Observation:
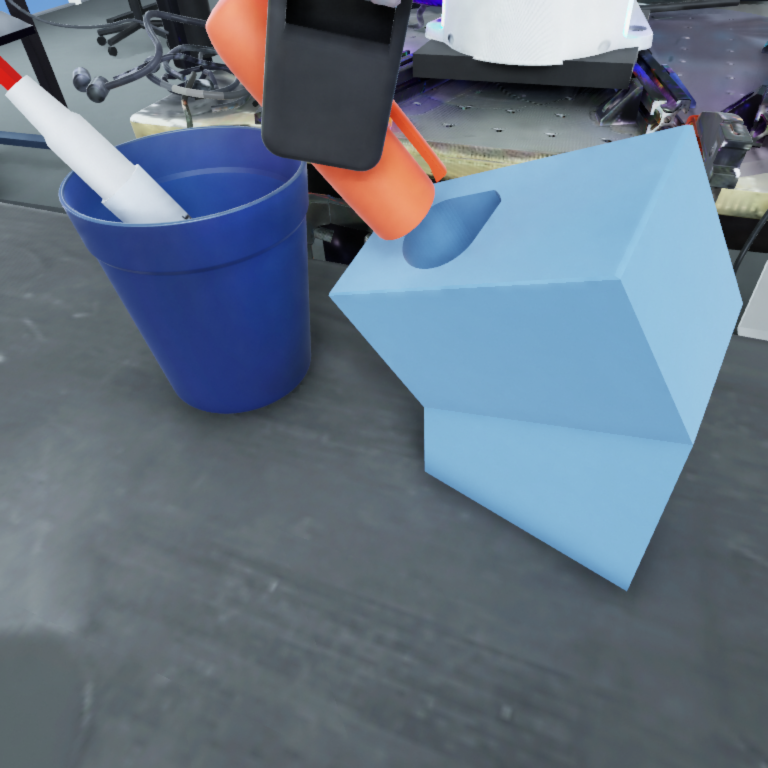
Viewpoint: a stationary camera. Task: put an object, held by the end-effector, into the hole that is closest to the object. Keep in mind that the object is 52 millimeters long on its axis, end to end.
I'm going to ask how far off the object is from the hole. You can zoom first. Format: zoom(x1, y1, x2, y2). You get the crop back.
zoom(170, 0, 610, 440)
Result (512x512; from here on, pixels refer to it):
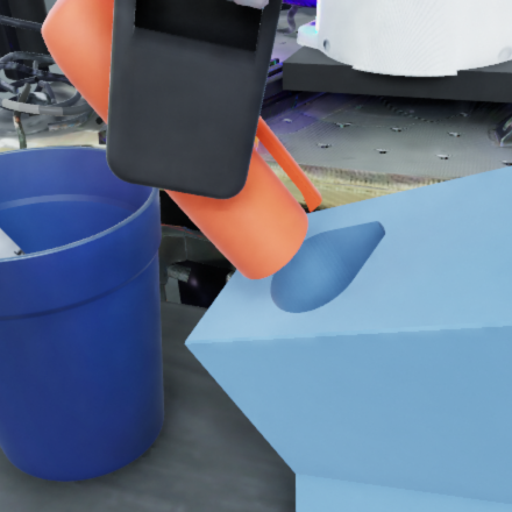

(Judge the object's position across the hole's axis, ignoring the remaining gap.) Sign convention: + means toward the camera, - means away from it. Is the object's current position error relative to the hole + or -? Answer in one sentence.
The error is -.

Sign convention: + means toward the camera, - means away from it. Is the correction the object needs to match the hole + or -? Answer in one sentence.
The correction is +.

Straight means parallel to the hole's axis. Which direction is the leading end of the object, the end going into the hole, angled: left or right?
right

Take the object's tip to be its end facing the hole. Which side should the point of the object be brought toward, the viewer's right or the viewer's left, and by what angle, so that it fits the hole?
The viewer's left, 7°

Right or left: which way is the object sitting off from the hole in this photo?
left

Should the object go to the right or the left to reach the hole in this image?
The right

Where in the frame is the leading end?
(276, 239)

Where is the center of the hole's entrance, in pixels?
(319, 266)

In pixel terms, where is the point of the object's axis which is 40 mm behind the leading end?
(121, 61)

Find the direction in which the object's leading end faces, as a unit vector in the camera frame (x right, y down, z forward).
[0.64, 0.54, 0.55]

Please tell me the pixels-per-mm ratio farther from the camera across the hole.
2.3

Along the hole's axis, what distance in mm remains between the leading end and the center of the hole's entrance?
9.0 mm

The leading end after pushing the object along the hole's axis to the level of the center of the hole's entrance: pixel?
(300, 275)

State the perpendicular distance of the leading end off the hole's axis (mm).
4.3 mm
